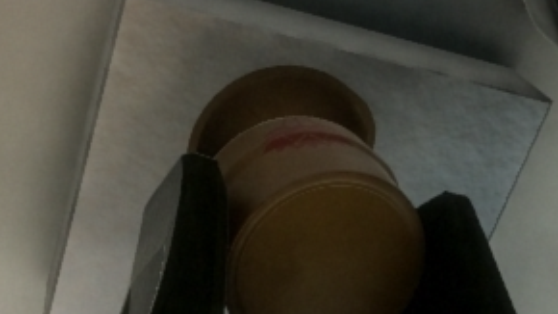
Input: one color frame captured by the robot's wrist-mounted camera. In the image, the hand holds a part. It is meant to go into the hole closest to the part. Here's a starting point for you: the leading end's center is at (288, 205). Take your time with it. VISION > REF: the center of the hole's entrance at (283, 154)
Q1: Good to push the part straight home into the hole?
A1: Not yet. Swing the part's back end 5 degrees left, pivoting on its leading end. Move the part 2.7 mm right and 4.7 mm farther from the camera. Then push it straight in.
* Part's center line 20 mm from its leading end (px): (323, 262)
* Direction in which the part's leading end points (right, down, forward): [-0.29, -0.37, 0.88]
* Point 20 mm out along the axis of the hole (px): (303, 202)
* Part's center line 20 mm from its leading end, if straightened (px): (313, 270)
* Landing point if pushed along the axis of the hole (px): (262, 140)
